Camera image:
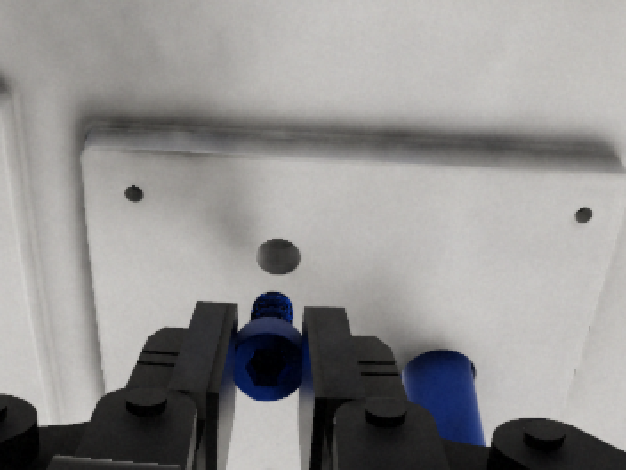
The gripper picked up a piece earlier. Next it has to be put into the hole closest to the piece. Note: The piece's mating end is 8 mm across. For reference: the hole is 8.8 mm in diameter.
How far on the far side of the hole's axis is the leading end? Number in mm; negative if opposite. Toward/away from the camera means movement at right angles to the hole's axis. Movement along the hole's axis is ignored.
4.3

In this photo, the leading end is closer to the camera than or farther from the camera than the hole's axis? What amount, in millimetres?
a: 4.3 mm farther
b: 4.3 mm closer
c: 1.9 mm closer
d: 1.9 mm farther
a

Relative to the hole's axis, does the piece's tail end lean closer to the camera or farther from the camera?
Closer

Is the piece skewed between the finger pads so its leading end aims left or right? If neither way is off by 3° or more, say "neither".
neither

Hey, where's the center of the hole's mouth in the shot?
[278, 257]

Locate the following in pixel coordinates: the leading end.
[272, 310]

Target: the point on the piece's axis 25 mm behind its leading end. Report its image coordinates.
[268, 360]

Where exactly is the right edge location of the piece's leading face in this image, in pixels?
[293, 311]

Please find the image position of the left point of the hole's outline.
[256, 255]

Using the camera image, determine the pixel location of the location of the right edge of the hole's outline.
[300, 259]

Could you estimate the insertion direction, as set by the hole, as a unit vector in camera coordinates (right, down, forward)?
[0.06, -0.46, 0.89]

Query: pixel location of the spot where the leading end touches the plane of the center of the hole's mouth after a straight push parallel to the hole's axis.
[275, 274]

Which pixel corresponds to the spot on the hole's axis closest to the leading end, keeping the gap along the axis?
[275, 293]
